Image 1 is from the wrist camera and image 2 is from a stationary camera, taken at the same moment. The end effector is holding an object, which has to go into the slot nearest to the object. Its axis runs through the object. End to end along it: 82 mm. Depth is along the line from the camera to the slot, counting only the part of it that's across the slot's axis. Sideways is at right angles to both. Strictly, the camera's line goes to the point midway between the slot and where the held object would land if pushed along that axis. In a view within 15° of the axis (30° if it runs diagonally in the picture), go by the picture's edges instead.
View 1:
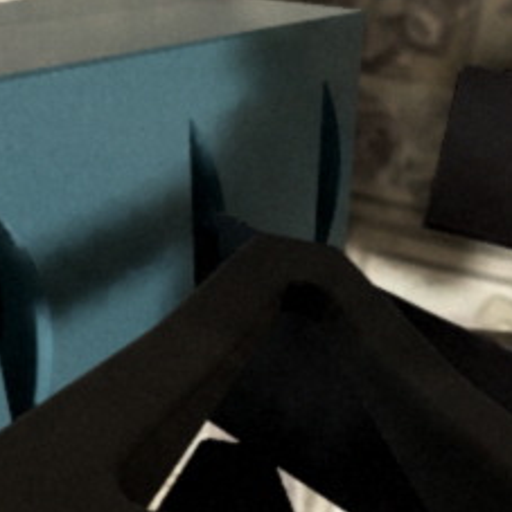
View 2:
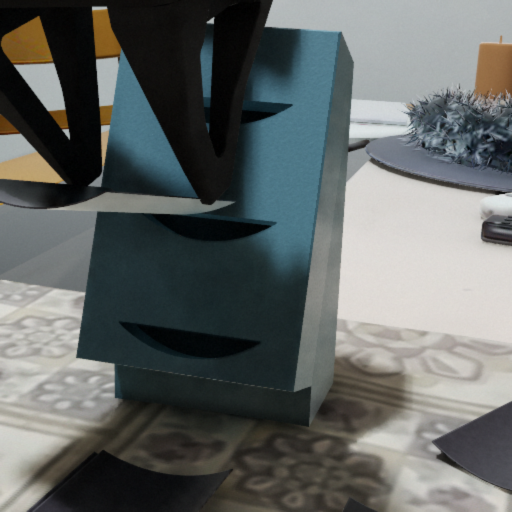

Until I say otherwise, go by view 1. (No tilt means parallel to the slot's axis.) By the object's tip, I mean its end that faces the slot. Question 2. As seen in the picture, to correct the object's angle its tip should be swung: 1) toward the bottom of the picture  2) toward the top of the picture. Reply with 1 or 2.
1
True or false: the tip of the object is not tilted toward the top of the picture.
False
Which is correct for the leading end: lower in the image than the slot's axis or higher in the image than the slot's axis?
lower
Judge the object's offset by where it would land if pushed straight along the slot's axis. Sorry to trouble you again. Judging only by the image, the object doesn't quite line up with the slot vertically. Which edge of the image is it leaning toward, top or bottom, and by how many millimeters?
Bottom, 12.9 mm
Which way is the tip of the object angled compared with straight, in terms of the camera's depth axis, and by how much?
Toward the camera, 12°
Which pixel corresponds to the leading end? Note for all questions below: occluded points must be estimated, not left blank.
[208, 309]
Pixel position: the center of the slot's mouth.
[210, 239]
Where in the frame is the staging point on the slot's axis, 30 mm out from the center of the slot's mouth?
[331, 292]
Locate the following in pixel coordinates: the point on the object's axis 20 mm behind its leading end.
[293, 357]
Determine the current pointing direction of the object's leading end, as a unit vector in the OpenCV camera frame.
[-0.82, -0.39, 0.42]
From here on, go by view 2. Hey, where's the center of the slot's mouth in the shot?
[202, 227]
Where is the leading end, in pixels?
[170, 203]
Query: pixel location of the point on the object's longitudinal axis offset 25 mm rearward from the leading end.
[133, 201]
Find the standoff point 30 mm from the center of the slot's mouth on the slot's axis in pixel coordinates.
[176, 216]
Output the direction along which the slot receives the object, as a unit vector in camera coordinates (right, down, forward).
[0.22, 0.08, 0.97]
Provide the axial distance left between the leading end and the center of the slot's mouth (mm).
5.6
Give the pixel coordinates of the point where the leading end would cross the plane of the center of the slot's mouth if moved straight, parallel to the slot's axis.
[175, 206]
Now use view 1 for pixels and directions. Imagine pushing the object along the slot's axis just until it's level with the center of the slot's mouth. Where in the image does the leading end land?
[189, 299]
